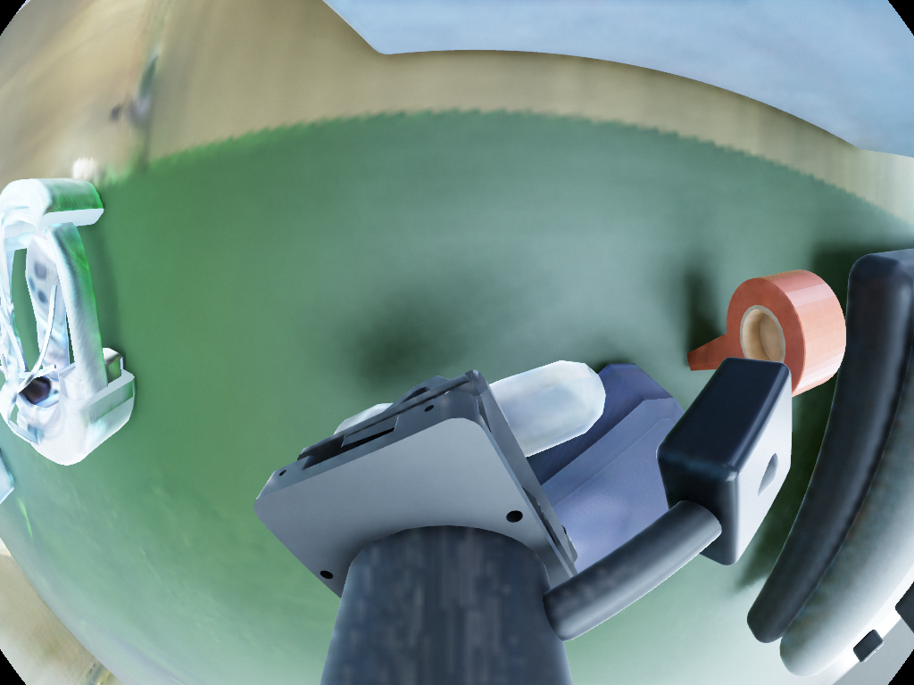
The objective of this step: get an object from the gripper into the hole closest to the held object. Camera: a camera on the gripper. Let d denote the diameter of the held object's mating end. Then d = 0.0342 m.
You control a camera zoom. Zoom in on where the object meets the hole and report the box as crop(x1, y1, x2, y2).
crop(350, 150, 840, 640)
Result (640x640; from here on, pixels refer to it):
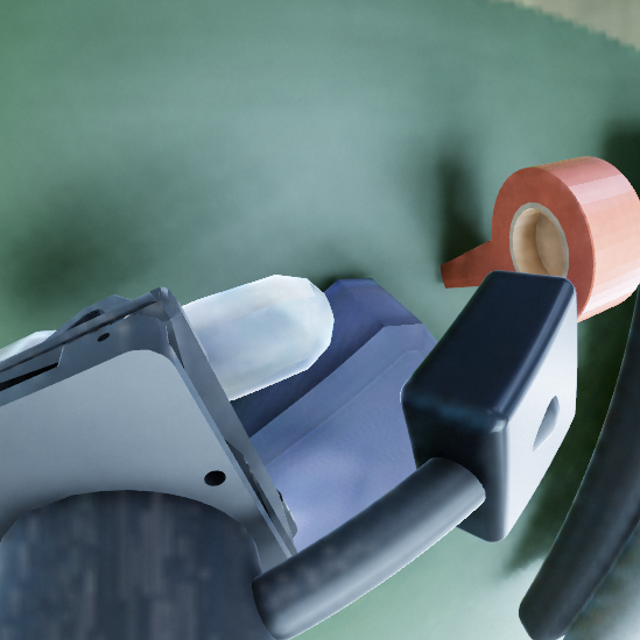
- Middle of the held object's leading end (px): (328,307)
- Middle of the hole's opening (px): (537,250)
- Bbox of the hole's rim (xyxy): [512, 208, 564, 291]
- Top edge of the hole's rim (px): (526,209)
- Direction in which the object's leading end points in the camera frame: [0.91, -0.35, -0.20]
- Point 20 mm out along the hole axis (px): (504,260)
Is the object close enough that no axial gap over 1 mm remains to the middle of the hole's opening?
No
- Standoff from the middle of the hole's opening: 101 mm
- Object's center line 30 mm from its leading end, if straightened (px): (244,326)
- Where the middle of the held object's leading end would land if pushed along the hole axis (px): (544,248)
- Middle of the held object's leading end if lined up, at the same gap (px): (324,308)
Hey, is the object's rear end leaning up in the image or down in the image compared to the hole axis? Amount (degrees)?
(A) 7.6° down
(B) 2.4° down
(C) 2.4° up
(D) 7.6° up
A
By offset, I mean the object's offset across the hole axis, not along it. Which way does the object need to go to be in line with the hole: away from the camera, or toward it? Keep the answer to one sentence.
It needs to go away from the camera.
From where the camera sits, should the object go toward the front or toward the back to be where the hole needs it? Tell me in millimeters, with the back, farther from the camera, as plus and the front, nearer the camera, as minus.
+5 mm
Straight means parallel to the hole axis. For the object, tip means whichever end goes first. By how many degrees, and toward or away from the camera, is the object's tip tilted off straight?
10.0 degrees, toward the camera.
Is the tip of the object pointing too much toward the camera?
Yes
